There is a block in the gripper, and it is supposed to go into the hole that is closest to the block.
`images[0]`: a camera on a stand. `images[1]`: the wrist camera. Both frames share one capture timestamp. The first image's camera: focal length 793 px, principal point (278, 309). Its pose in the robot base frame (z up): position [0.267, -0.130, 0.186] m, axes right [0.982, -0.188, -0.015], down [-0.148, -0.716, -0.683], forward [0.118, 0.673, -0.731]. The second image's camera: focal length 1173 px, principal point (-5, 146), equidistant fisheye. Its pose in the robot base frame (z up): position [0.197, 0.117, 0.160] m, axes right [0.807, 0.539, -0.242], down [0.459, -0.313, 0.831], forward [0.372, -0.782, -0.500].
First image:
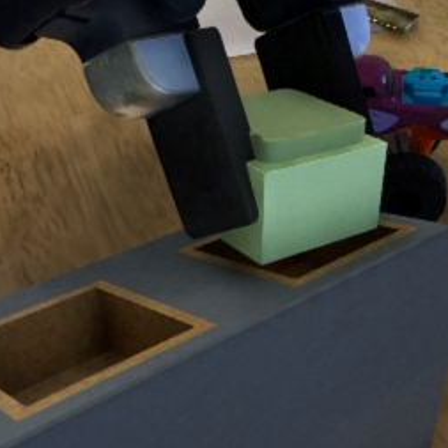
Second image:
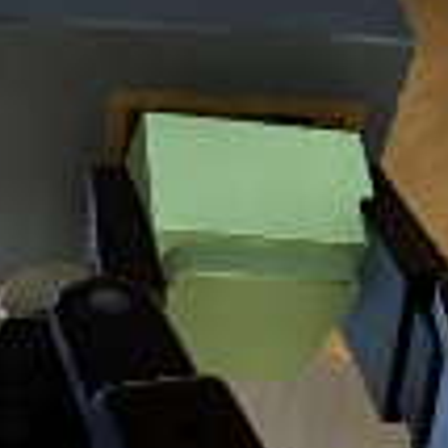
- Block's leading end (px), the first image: (275, 218)
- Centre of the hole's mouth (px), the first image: (296, 239)
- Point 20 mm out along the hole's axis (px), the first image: (286, 148)
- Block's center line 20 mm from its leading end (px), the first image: (279, 130)
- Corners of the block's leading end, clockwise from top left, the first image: (175, 209), (287, 181), (377, 228), (261, 266)
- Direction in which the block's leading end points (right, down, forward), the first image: [-0.05, 0.86, 0.52]
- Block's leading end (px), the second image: (222, 191)
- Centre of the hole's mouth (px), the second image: (222, 195)
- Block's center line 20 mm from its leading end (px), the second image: (238, 307)
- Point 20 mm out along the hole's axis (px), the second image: (238, 291)
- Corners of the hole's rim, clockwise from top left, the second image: (128, 106), (346, 117), (302, 273), (106, 266)
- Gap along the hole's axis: 4.3 mm
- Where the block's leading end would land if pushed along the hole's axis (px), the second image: (219, 172)
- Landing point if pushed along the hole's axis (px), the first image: (277, 237)
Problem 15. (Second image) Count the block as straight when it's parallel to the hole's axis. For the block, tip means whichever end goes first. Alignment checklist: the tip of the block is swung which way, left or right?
right
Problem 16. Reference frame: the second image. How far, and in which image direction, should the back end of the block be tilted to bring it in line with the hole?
2° to the right
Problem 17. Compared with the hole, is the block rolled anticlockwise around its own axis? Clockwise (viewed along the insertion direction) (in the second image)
No
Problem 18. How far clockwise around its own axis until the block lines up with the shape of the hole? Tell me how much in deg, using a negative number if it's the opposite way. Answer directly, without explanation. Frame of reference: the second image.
-6
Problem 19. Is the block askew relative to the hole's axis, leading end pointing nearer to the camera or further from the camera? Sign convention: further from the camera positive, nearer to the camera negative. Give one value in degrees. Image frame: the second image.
-11
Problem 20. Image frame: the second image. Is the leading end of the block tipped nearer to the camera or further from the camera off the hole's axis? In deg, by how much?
Nearer, 11 degrees
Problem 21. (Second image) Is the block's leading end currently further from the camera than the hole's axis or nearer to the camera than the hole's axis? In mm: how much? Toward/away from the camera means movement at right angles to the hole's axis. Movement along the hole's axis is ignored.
Nearer, 4.8 mm
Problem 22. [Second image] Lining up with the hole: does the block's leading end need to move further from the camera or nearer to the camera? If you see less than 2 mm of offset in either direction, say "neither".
Further
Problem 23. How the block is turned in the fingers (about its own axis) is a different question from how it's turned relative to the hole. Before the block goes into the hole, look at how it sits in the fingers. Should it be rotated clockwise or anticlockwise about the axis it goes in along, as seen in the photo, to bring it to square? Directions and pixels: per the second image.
It should be rotated anticlockwise.
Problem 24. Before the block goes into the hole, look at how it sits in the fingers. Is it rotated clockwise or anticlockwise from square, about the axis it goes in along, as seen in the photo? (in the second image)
It's rotated clockwise from square.
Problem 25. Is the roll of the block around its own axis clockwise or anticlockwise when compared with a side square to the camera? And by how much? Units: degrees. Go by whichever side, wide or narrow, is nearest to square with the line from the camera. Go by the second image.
Clockwise, 21 degrees
